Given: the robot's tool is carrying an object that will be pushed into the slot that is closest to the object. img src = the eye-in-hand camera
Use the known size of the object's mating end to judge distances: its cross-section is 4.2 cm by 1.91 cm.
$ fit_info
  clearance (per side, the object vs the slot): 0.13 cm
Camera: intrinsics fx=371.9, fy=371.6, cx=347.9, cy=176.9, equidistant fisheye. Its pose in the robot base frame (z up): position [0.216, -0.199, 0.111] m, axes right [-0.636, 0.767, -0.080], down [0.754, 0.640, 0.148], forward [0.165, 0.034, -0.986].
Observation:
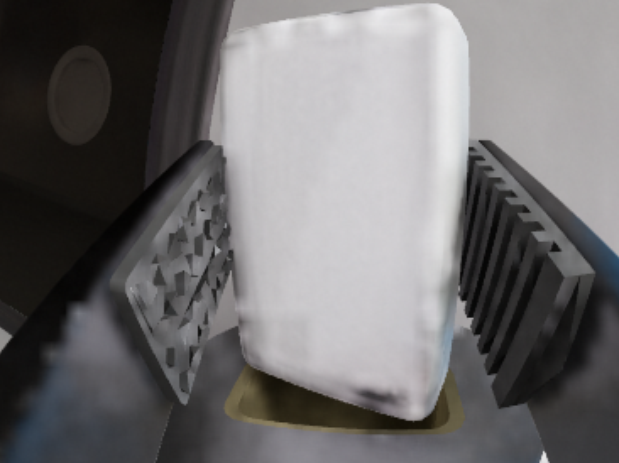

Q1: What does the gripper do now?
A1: Twist the object 20° anticlockwise, as seen from its tail end. Then push it straight in.

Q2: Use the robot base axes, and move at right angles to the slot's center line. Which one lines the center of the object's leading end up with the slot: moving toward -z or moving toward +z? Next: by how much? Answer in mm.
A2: -z, 1 mm

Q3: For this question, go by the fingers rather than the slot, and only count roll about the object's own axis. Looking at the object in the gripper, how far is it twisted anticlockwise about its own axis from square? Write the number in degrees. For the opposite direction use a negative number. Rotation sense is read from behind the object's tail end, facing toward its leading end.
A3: -27

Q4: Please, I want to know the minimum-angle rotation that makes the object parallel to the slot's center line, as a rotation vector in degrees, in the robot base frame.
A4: [0, 0, 1]

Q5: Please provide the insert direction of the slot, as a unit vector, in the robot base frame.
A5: [0.76, 0.65, 0.00]
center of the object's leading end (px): x=343, y=377
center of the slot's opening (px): x=344, y=394
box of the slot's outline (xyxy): [231, 358, 452, 428]
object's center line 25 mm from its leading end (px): x=342, y=272
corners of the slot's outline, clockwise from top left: x=261, y=358, x=440, y=365, x=452, y=428, x=231, y=414
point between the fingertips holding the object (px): x=345, y=198
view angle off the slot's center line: 48°
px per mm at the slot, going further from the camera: 2.9
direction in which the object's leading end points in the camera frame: [0.00, 0.99, 0.15]
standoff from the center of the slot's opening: 5 mm
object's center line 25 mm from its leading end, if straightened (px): x=340, y=272
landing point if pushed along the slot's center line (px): x=343, y=395
